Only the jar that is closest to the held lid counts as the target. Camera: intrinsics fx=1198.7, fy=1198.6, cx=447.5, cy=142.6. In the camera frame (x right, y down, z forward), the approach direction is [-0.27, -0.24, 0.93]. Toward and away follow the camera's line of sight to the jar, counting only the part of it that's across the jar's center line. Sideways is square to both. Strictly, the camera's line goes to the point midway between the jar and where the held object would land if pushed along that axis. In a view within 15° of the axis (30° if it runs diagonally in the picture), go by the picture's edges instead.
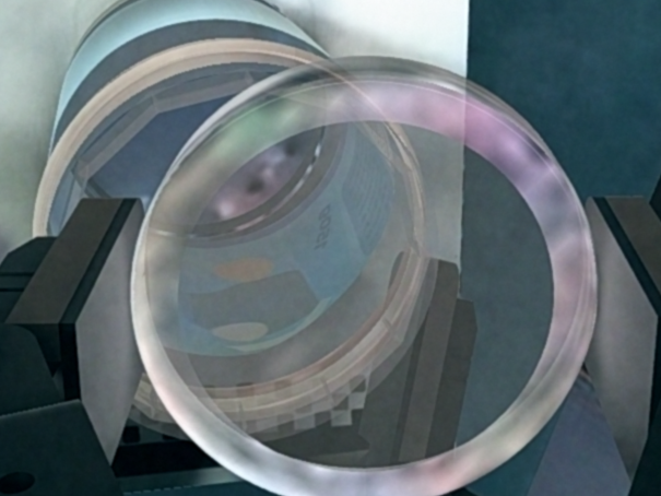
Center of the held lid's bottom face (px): (367, 271)
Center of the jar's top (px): (247, 259)
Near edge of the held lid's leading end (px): (279, 72)
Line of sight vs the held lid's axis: 21 deg
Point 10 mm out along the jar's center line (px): (257, 285)
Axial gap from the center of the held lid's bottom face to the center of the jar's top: 0.0097 m
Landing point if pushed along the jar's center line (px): (352, 246)
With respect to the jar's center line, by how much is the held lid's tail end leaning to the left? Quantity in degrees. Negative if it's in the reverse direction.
10
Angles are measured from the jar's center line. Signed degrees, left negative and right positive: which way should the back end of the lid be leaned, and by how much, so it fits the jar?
+10°
